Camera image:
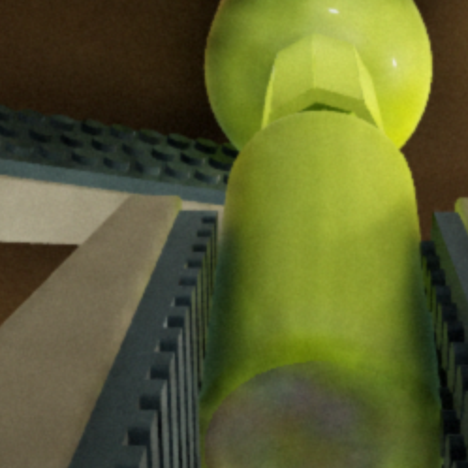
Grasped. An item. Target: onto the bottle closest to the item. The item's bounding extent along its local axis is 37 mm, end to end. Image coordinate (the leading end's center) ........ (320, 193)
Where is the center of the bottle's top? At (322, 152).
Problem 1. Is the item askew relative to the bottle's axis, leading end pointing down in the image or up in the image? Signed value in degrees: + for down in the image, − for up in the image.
-12
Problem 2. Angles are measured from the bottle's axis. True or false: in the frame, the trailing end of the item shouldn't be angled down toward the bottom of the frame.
True
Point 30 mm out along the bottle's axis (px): (328, 244)
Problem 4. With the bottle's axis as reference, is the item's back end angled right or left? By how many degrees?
1° left
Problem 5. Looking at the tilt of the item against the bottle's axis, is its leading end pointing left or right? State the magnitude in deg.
1° right
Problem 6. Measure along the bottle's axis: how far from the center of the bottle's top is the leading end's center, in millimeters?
Unclear when looking along the axis: about 2 to 16 mm. A look from the side would settle it.
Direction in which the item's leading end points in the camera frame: [0.00, -0.61, 0.80]
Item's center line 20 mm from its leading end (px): (319, 316)
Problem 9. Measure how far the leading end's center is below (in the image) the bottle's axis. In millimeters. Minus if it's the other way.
0.5
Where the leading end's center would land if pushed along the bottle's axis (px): (318, 157)
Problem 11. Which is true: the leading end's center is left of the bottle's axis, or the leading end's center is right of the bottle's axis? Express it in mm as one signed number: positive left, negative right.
0.4
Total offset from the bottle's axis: 0.6 mm
